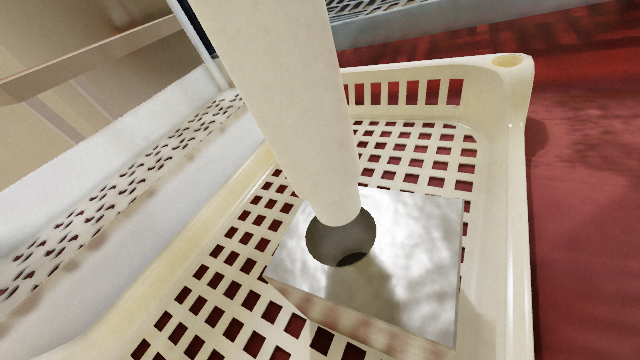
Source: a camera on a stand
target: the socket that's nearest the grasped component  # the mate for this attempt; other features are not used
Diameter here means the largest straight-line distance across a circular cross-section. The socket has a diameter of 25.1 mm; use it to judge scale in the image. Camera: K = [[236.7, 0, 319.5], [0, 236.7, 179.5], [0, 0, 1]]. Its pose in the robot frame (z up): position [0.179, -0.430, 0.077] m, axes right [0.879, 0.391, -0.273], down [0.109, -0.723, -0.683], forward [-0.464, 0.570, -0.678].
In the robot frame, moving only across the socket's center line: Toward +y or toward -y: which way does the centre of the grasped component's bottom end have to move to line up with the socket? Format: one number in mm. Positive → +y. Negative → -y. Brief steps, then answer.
Move to the right ≈ -2.4 mm, along [0.79, 0.62, 0.00]
Move further from the camera ≈ -0.7 mm, along [-0.62, 0.79, 0.00]
y: -2.4 × 0.62 + -0.7 × 0.79 = -2.0 mm
Answer: -2.0
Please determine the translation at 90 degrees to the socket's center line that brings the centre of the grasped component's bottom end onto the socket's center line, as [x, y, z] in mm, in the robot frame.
[-1.4, -2.0, 0.0]
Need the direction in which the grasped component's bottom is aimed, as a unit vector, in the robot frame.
[-0.01, 0.02, -1.00]
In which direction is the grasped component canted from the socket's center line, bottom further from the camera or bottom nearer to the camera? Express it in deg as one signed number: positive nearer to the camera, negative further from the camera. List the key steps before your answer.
If it were straight, the grasped component would be seen about 40° from end-on
It's seen about 39° from end-on
Its rear end leans 40 - 39 = 1° nearer to the camera, so its bottom points further from the camera
Answer: -1
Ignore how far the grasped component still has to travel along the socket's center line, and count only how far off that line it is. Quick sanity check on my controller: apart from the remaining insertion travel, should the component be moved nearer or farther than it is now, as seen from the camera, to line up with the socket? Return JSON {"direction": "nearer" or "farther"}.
{"direction": "nearer"}
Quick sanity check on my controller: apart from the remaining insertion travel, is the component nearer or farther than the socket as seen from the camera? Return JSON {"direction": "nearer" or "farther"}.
{"direction": "farther"}
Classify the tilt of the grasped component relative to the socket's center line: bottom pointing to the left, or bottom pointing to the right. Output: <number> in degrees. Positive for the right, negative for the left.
0
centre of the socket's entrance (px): (339,231)
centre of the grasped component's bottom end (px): (337,205)
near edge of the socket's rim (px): (351,264)
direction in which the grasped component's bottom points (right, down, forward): [0.28, 0.67, 0.69]
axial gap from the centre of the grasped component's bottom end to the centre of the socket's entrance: 12.3 mm
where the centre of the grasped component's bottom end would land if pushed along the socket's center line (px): (345,227)
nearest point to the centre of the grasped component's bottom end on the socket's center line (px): (331,210)
